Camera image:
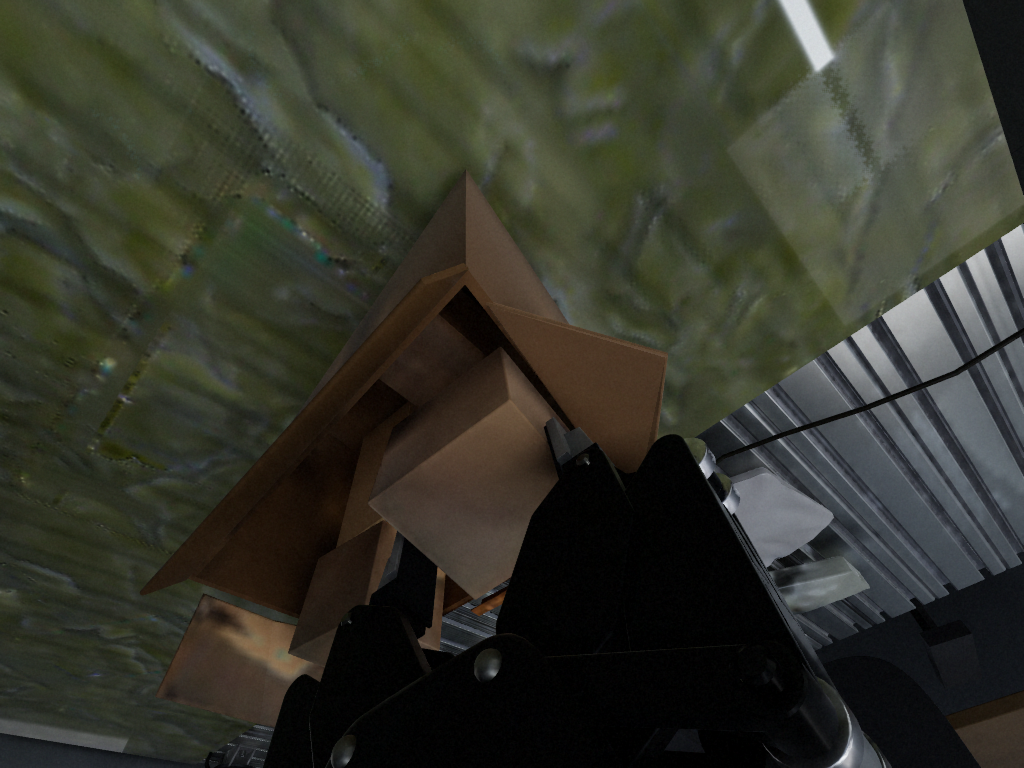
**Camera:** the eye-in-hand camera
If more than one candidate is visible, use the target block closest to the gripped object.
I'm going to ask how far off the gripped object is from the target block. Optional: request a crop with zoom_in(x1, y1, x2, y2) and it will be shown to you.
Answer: zoom_in(290, 110, 800, 620)
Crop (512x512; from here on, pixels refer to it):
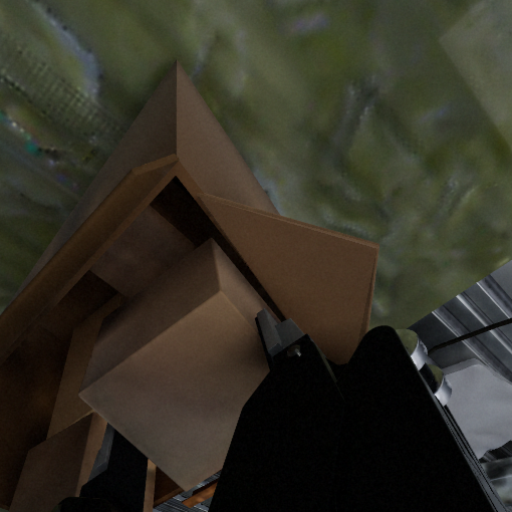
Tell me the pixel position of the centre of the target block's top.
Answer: (145, 260)
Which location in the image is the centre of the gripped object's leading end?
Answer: (197, 324)
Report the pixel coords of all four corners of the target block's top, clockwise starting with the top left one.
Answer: (76, 261), (144, 200), (212, 259), (145, 312)
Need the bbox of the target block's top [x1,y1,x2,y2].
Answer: [76, 200, 212, 312]
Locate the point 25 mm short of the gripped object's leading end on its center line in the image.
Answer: (199, 354)
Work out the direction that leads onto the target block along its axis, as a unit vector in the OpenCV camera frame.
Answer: [-0.08, -0.59, 0.80]
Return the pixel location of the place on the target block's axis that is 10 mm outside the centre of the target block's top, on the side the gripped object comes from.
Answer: (144, 270)
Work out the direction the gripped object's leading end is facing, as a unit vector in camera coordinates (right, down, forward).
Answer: [-0.08, -0.38, 0.92]
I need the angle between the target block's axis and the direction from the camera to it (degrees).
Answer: 35
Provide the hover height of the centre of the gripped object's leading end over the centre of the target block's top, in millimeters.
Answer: 74.6
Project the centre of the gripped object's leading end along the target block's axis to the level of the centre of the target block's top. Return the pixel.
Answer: (193, 236)
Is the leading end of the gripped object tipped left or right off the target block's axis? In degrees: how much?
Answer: 1° right
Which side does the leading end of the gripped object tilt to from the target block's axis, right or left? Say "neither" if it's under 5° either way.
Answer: neither
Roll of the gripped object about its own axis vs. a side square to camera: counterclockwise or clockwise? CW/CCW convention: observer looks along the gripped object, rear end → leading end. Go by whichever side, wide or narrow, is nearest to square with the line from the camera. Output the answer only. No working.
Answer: counterclockwise
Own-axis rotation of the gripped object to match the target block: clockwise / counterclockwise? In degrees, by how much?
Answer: 5° counterclockwise
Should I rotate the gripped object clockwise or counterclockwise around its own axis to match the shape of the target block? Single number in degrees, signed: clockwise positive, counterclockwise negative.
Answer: -5
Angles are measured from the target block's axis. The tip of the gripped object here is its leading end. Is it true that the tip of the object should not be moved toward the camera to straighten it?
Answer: No
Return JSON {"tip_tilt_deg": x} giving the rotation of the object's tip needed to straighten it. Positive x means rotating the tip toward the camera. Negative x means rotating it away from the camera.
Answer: {"tip_tilt_deg": 14}
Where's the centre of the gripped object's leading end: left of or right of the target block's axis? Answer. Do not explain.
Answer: right
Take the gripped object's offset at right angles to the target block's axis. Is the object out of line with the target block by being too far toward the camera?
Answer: Yes
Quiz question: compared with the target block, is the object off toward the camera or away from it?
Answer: Toward it
